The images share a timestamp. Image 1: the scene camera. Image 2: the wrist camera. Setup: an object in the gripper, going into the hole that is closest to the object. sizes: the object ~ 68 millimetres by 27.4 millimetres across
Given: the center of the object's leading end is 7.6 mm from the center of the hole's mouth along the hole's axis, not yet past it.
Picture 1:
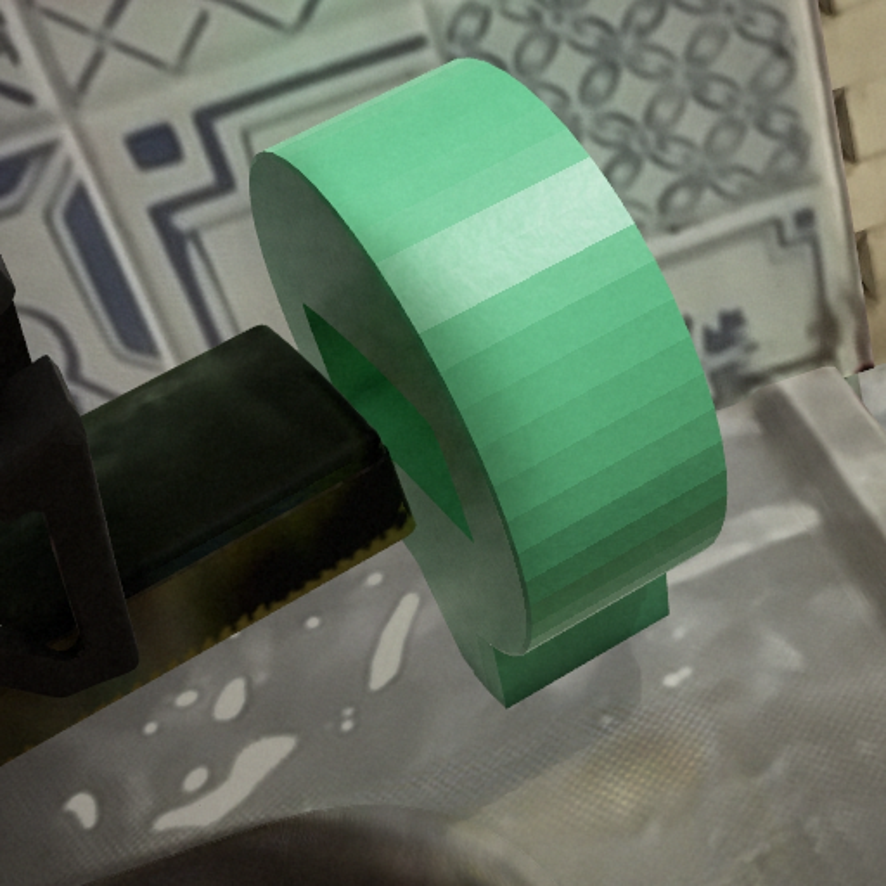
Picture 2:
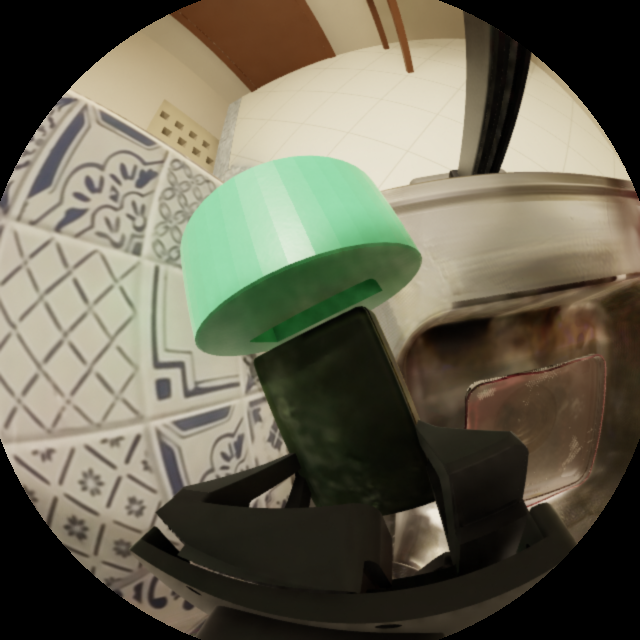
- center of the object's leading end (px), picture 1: [338, 413]
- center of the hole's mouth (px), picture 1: [380, 410]
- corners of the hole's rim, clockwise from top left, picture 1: [296, 291], [430, 419], [474, 544], [340, 404]
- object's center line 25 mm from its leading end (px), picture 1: [239, 466]
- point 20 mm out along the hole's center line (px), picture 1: [300, 452]
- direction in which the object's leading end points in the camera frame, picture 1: [0.85, -0.47, 0.24]
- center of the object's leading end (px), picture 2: [309, 333]
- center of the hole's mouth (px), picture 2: [314, 315]
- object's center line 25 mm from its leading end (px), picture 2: [327, 378]
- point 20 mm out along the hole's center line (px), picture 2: [328, 351]
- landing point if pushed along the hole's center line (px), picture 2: [304, 320]
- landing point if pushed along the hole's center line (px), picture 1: [368, 398]
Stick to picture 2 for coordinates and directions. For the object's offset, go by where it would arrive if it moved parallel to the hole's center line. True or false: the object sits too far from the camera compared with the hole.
True
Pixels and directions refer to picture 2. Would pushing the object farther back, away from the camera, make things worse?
Yes
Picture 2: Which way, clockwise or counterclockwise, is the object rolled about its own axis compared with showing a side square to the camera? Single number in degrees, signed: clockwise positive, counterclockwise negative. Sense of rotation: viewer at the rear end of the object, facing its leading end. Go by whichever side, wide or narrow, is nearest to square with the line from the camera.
-23
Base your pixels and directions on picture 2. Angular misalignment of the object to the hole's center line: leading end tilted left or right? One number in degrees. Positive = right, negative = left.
-1
